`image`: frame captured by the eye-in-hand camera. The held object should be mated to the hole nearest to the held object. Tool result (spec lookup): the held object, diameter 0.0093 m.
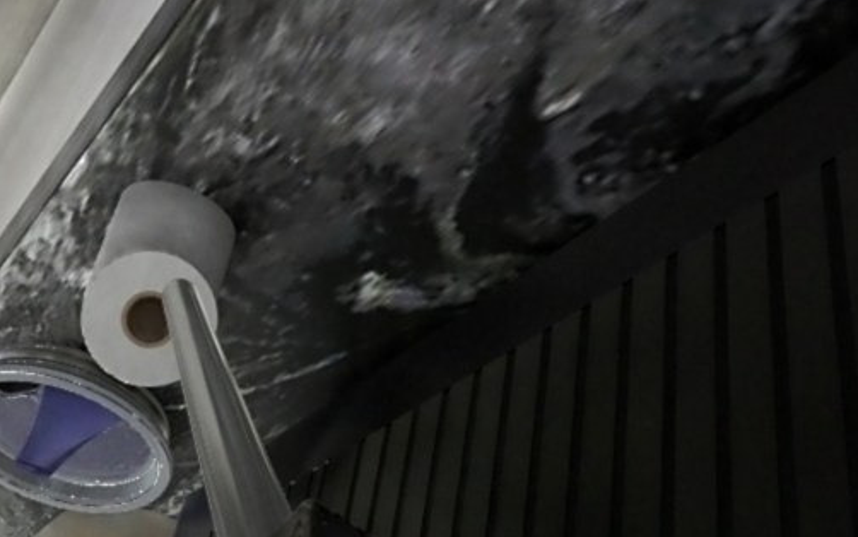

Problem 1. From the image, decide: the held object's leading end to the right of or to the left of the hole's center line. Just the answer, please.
right

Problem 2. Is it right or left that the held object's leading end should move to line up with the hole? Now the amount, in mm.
7.4 mm left

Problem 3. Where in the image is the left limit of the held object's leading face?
(161, 296)

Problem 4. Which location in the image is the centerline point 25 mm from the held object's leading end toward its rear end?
(186, 315)

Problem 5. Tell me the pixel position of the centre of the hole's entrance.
(149, 319)

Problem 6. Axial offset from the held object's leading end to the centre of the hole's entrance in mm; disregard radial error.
Hard to tell when looking along the axis: probably 0 to 27 mm. A look from the side would help.

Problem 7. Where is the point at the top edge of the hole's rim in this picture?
(149, 295)

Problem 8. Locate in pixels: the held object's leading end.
(180, 296)

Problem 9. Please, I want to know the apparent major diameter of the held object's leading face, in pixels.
37

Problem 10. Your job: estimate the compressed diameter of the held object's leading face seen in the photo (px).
36

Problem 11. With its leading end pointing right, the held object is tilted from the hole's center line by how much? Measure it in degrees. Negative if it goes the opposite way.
0

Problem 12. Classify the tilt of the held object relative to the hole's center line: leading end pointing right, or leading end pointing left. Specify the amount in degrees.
0 degrees

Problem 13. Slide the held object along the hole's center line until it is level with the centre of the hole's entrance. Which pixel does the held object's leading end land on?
(178, 292)

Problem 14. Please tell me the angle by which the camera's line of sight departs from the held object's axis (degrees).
10

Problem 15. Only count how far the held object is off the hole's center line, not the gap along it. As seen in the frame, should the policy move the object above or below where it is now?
Below

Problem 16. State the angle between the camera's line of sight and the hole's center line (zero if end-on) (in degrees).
9

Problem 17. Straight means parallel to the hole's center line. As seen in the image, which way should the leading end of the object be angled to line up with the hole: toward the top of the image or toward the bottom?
bottom

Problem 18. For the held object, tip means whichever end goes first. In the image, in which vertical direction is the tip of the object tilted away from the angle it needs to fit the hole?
Up
